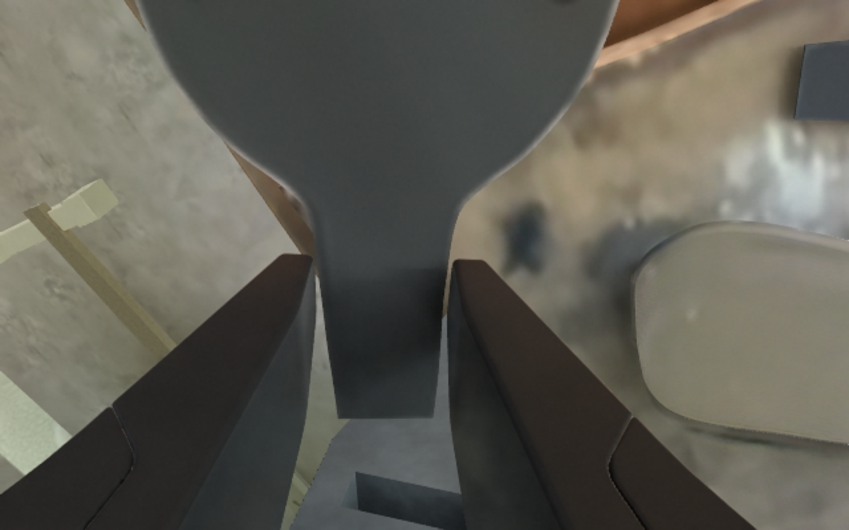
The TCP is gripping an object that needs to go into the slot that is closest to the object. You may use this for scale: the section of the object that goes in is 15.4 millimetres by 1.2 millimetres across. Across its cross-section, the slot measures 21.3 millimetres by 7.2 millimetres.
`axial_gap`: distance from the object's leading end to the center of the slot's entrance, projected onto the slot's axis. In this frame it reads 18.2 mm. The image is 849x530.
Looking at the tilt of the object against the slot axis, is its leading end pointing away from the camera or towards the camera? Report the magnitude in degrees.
0.9° away
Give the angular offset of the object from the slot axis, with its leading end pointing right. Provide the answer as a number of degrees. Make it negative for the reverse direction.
-0.9
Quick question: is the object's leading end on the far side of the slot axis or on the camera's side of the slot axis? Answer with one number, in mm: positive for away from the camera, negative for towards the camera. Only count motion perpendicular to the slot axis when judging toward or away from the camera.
2
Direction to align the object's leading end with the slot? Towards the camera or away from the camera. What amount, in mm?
2 mm towards
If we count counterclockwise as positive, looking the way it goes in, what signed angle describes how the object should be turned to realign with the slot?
-15.6°
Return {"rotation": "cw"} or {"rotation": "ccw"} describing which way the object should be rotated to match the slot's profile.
{"rotation": "cw"}
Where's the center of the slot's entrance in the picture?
(410, 502)
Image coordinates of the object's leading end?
(385, 415)
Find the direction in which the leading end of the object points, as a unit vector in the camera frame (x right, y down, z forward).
[-0.02, 0.82, 0.57]
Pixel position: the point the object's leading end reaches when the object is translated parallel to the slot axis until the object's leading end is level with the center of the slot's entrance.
(389, 493)
